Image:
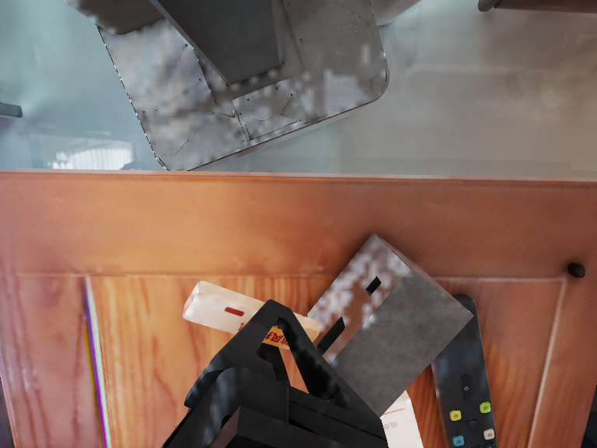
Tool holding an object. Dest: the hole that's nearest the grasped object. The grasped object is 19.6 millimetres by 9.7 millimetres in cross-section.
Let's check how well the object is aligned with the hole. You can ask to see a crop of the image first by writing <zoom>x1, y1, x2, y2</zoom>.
<zoom>220, 230, 390, 400</zoom>
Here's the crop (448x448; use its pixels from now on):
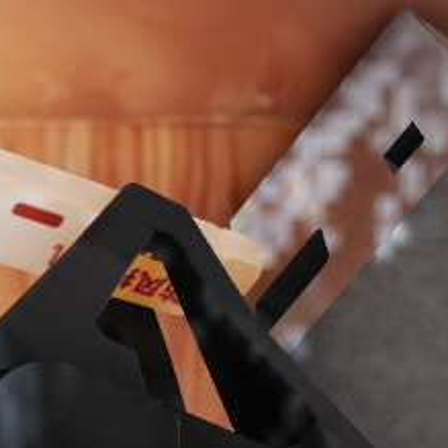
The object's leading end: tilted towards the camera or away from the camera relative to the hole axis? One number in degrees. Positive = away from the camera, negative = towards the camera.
12.8
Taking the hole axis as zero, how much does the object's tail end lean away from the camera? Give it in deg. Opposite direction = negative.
-12.8
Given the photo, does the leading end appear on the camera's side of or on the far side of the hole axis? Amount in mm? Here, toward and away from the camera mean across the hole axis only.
far side, 10.7 mm
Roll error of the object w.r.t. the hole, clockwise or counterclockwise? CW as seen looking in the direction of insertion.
clockwise
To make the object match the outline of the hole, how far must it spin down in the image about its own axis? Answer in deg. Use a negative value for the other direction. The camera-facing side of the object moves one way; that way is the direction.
-8.9
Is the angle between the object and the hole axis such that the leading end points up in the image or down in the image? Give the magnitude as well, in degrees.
up, 12.7 degrees
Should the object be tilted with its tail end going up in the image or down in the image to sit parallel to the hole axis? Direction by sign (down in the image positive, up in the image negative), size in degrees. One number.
-12.7
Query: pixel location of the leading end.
(238, 283)
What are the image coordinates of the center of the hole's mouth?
(290, 283)
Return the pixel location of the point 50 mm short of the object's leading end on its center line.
(32, 216)
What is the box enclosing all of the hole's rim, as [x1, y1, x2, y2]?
[253, 224, 330, 344]
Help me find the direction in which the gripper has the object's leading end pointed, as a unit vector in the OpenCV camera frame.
[0.83, 0.40, 0.39]
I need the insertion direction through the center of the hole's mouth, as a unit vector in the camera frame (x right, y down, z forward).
[0.80, 0.58, 0.14]
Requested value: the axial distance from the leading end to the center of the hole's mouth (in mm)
5.6 mm
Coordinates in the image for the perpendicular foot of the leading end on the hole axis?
(269, 268)
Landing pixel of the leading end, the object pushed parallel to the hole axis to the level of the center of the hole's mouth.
(259, 297)
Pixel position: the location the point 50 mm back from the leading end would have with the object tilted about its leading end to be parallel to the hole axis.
(50, 157)
